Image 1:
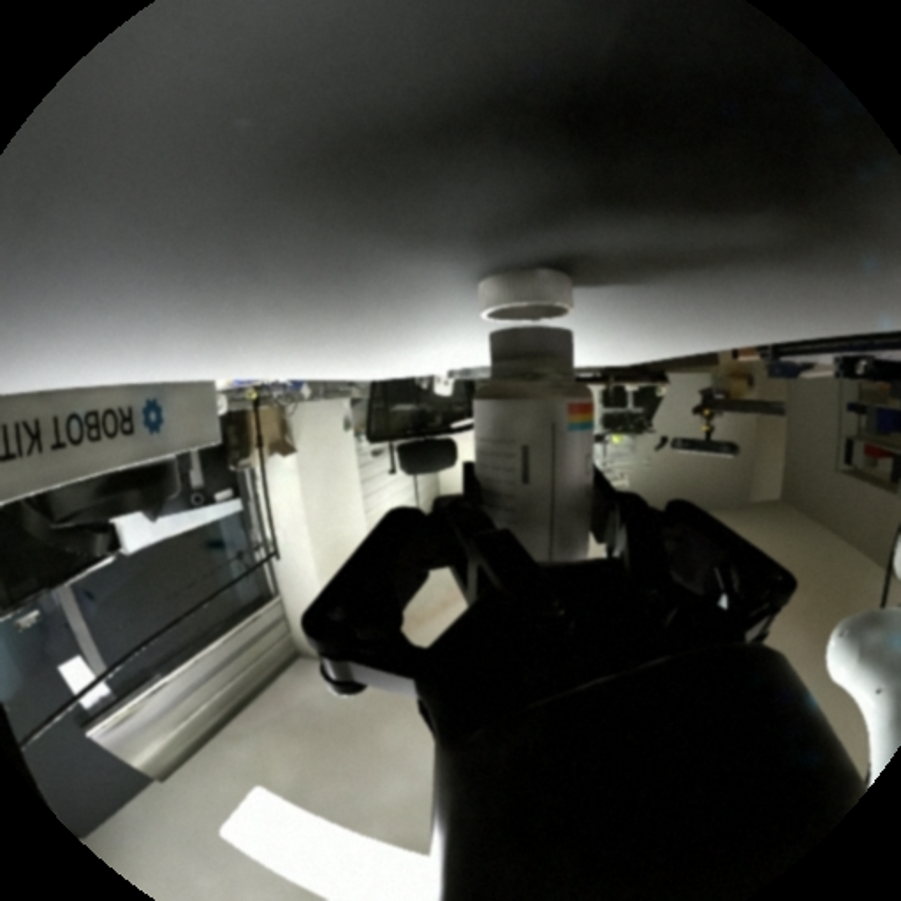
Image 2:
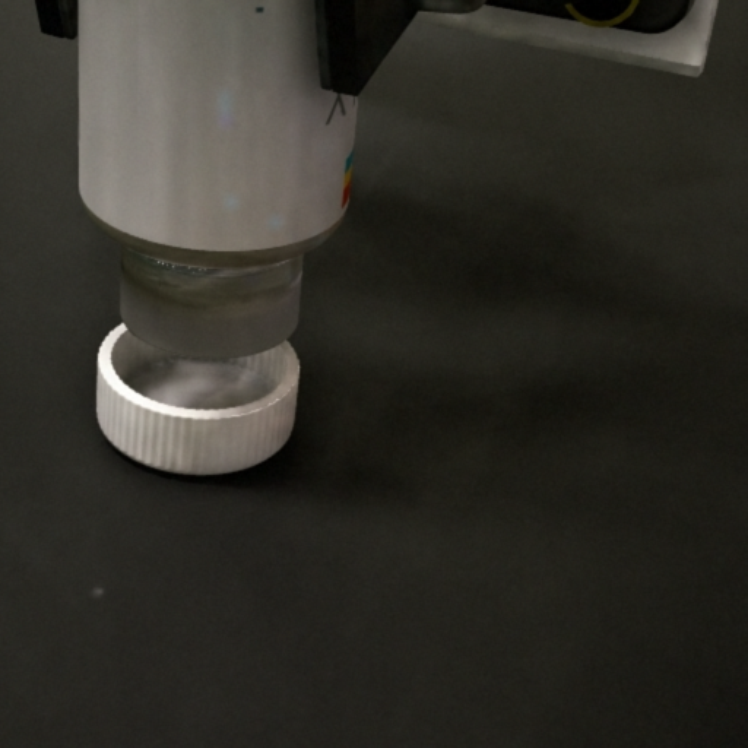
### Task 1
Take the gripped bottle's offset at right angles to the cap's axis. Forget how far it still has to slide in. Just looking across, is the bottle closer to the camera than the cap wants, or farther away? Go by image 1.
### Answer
closer

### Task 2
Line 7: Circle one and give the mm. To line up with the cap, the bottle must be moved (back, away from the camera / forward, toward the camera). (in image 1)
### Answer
Back, away from the camera, 3.0 mm

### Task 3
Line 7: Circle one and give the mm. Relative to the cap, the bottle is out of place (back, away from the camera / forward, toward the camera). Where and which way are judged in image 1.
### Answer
Forward, toward the camera, 3.0 mm

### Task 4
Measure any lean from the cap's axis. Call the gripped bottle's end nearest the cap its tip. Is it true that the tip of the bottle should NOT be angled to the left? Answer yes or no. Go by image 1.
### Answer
no

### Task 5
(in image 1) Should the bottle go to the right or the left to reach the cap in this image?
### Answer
The left

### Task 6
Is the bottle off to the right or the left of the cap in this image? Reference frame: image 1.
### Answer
The right
